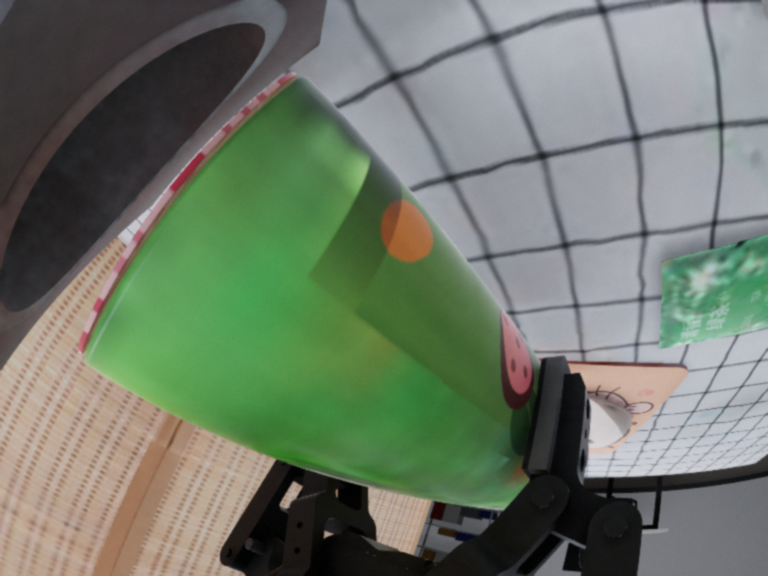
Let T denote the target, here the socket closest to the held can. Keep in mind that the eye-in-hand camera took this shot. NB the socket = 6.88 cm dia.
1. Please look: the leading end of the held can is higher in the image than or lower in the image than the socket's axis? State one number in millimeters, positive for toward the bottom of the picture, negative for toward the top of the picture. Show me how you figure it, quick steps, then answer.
Leading end at (174, 203), socket at (130, 166)
Gap along the axis ≈ 11.8 mm
Pushed straight in, it lands at (134, 163)
Its miss has a component of 4.9 px toward the top of the picture
Scale that way ≈ 5.28 px/mm
Offset = 4.9 / 5.28 = 0.9 mm
Final answer: -0.9

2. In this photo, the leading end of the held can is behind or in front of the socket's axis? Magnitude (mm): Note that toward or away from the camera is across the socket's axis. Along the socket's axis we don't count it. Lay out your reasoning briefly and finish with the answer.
Leading end at (174, 203), socket at (130, 166)
Gap along the axis ≈ 11.8 mm
Pushed straight in, it lands at (134, 163)
Its miss has a component of 0.8 px away from the viewer
Scale that way ≈ 1.05 px/mm
Offset = 0.8 / 1.05 = 0.8 mm
Final answer: Behind, 0.8 mm

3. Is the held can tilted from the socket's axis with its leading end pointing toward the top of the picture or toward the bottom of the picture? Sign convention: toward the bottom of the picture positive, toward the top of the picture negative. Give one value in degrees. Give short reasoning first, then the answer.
Leading end at (174, 203)
50 mm back along its center line: (346, 336)
If it were straight, that would be at (337, 349)
The difference has a component of 15.7 px toward the top of the picture
At about 4.04 px/mm, that's 15.7 / 4.04 = 3.9 mm
Its back end leans asin(3.9 / 50) = 4° that way, so its leading end points toward the bottom of the picture
Final answer: 4

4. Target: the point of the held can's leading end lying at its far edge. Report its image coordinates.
(177, 207)

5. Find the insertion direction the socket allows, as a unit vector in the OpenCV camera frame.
[-0.58, -0.62, -0.53]

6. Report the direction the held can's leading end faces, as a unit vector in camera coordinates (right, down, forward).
[-0.62, -0.56, -0.55]
